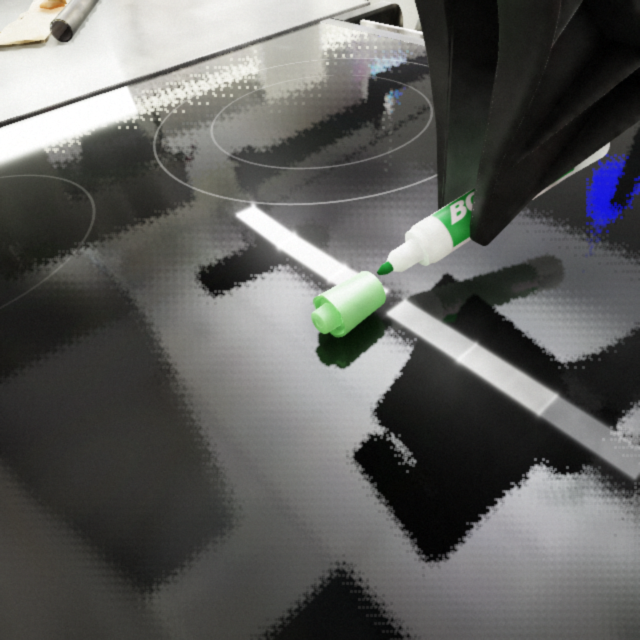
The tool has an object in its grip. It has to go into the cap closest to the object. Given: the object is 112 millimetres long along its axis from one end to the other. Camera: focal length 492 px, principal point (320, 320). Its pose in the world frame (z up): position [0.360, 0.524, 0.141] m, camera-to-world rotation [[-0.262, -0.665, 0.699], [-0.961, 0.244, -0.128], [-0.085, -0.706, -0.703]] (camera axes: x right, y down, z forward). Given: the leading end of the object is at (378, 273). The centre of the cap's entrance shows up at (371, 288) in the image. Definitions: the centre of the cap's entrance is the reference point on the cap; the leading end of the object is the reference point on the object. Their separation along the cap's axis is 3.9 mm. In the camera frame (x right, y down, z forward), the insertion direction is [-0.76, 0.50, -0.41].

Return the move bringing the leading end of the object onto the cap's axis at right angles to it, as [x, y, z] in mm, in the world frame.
[-0.3, -0.2, -5.0]
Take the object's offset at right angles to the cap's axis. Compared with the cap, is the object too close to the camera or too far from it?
Too close
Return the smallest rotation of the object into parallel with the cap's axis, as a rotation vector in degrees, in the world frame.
[10, 5, 11]
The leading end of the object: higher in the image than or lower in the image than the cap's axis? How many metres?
0.0035 m higher
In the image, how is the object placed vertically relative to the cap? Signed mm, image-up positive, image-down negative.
+3.5 mm
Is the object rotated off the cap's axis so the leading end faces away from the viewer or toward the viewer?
away
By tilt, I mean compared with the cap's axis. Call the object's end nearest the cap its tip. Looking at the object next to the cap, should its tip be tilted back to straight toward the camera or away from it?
Its tip should be tilted back toward the camera.
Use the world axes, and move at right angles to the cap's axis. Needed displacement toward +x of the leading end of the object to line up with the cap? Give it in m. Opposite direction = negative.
-0.0003
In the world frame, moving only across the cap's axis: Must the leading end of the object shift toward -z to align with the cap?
yes
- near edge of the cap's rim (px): (379, 283)
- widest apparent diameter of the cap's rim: 35 px
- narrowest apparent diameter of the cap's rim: 18 px
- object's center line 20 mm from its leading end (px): (418, 247)
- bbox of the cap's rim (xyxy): [359, 272, 384, 303]
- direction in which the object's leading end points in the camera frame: [-0.83, 0.53, -0.15]
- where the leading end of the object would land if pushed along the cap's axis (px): (371, 278)
